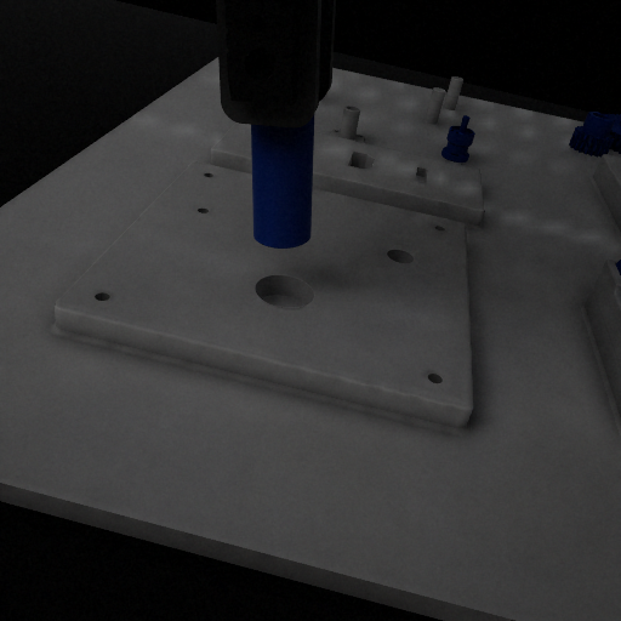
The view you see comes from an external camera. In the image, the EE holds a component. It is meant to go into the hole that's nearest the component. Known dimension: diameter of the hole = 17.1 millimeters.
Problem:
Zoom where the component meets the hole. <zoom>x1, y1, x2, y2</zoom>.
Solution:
<zoom>170, 90, 450, 370</zoom>
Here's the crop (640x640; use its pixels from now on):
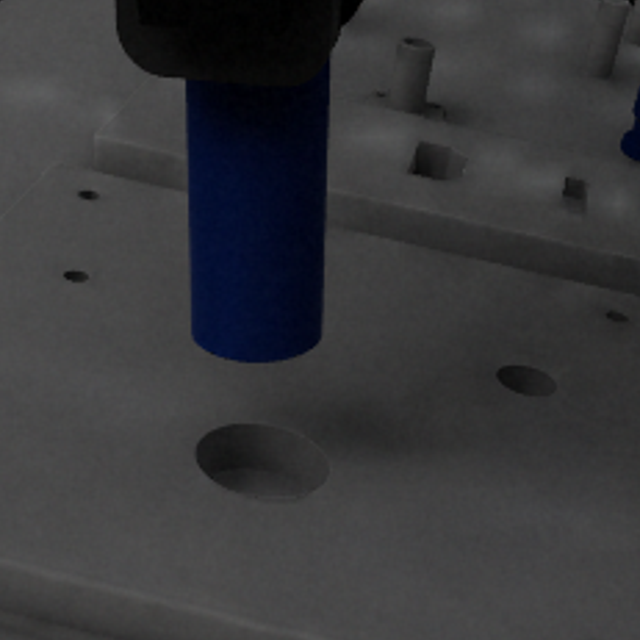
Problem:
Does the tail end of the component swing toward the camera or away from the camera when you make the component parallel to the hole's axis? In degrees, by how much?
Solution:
toward, 2 degrees
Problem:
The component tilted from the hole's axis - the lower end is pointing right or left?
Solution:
right
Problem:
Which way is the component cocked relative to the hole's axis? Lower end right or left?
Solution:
right
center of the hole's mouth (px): (263, 458)
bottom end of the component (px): (256, 335)
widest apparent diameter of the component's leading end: 131 px
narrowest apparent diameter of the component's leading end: 56 px
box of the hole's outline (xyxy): [196, 423, 329, 497]
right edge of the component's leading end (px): (322, 338)
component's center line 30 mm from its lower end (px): (257, 91)
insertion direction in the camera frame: [-0.16, 0.81, 0.56]
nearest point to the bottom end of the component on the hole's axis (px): (282, 342)
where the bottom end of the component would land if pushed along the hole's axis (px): (238, 451)
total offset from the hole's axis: 3.3 mm
